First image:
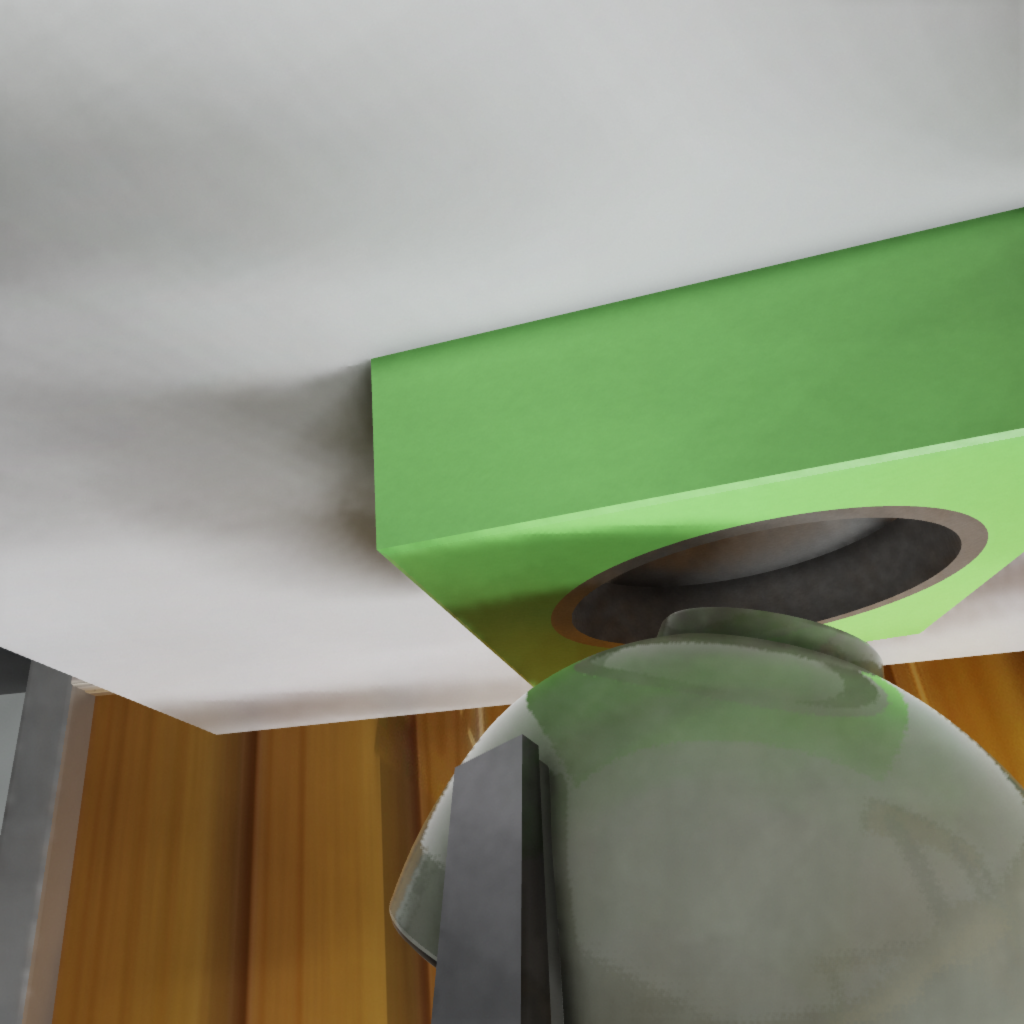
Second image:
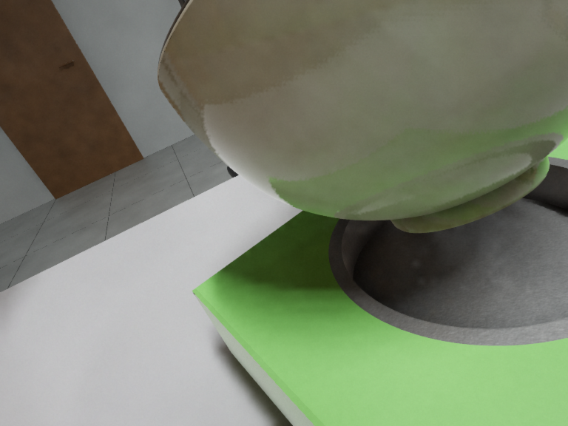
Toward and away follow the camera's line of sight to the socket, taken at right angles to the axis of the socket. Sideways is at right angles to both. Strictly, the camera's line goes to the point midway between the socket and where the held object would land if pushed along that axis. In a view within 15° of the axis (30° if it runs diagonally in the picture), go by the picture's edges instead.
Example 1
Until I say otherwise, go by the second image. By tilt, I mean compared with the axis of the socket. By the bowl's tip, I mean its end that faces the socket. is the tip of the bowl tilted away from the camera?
no
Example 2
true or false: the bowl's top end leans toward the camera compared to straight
false
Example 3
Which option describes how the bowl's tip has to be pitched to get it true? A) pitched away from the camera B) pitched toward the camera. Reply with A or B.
A
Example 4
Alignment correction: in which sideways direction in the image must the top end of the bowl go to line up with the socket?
Right
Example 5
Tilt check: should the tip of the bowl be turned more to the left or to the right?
left
